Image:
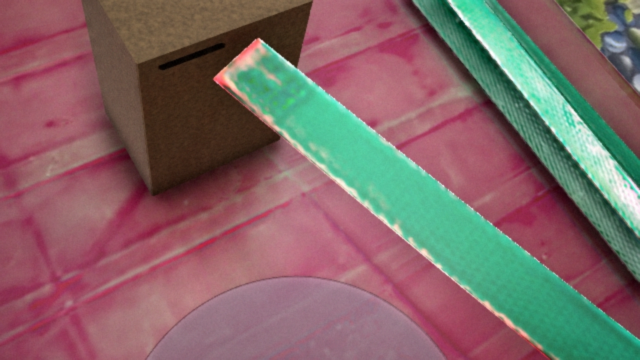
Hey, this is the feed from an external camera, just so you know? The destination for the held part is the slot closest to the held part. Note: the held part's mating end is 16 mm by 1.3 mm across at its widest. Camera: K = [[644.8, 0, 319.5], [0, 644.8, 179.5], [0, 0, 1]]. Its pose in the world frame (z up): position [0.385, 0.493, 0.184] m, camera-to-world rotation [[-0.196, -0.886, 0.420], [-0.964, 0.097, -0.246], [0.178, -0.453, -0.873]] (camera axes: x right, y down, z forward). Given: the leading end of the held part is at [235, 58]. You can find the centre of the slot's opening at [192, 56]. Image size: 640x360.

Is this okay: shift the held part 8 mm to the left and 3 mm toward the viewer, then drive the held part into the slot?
No. Tilt the held part's back end 17.4° to the left and 5.0° toward the viewer, pivoting on its leading end. Roll it 6.6° clockwise, as seen from its back end. Then make that move, and slide it straight in.

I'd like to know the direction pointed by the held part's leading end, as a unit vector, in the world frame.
[0.78, 0.63, -0.03]

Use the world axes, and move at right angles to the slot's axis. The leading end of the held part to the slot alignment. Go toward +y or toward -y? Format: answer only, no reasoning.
+y

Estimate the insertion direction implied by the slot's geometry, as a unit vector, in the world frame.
[0.93, 0.36, 0.00]
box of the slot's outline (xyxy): [158, 43, 225, 69]
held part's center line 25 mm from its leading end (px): [318, 122]
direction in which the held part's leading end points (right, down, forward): [-0.76, -0.62, 0.20]
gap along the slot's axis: 5 mm
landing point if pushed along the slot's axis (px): [225, 42]
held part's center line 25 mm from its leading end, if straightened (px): [291, 141]
